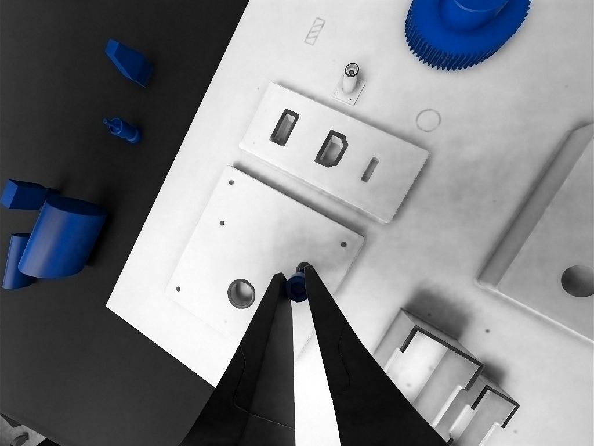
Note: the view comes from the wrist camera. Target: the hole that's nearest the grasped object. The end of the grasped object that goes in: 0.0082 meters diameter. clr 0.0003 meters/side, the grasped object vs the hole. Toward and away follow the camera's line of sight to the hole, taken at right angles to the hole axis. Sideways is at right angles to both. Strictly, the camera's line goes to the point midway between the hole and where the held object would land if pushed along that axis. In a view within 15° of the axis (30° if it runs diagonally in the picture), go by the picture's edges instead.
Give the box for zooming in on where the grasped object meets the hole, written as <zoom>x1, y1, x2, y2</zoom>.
<zoom>260, 230, 360, 330</zoom>
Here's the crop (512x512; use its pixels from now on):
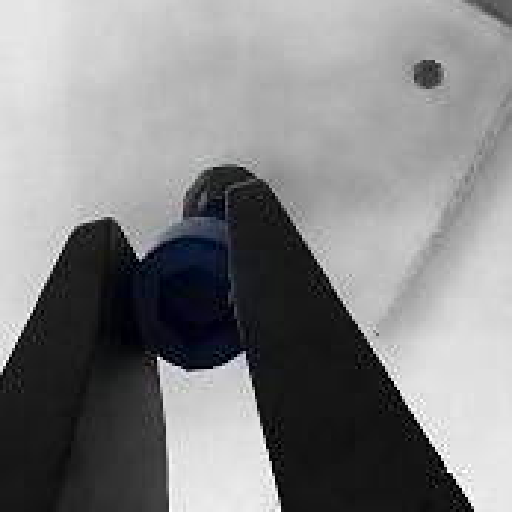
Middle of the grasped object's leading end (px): [227, 228]
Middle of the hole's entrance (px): [230, 214]
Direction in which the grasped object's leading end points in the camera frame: [0.15, 0.03, 0.99]
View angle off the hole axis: 16°
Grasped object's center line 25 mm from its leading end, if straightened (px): [199, 301]
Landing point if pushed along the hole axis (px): [232, 215]
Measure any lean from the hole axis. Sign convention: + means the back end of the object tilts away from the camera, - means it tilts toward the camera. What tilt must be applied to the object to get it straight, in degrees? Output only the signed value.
+2
